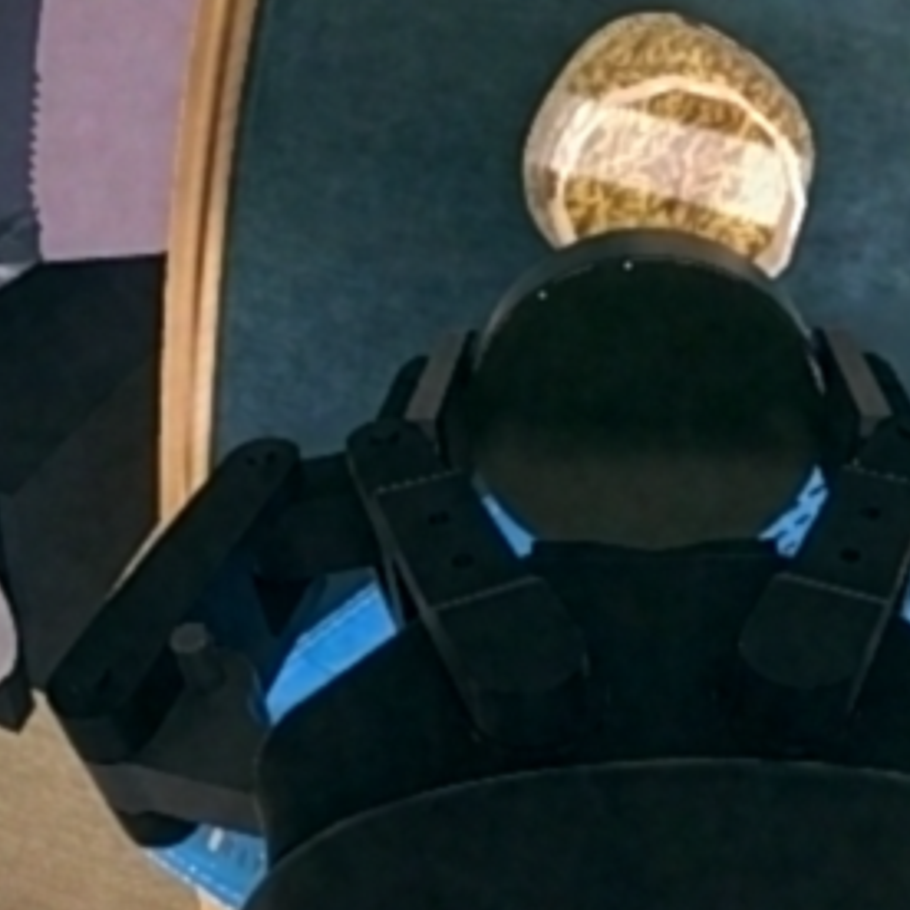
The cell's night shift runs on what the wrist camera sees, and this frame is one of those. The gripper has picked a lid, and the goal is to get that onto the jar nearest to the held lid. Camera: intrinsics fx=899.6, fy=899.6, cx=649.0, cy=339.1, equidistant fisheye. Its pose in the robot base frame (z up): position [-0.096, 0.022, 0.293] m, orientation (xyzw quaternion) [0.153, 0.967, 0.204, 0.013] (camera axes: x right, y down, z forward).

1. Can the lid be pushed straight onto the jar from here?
Not yet. Move the lid 12.4 mm right and 21.6 mm to the near side. Then slide it straight on.
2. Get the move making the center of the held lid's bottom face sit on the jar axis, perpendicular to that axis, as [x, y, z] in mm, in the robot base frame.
[-15.7, -19.3, 0.0]
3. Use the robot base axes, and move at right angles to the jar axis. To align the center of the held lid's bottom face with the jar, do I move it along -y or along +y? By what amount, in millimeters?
-y, 19.3 mm
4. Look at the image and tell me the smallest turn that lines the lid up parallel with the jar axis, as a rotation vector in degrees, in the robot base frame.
[0, -1, 0]
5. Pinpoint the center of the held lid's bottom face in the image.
(645, 386)
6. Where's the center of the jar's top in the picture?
(679, 207)
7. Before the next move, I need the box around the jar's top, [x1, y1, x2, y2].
[555, 84, 802, 322]
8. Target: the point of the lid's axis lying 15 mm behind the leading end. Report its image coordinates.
(646, 424)
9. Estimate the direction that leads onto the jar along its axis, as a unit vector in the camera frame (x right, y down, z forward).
[-0.04, -0.40, 0.92]
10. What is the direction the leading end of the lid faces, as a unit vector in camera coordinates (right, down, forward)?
[-0.02, -0.41, 0.91]
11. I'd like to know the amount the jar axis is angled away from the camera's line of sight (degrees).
16°
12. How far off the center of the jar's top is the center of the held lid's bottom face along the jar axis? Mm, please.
Unclear from this far: about 39 to 60 mm. A closer look would settle it.
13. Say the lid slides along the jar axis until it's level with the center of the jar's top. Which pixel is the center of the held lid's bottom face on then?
(639, 302)
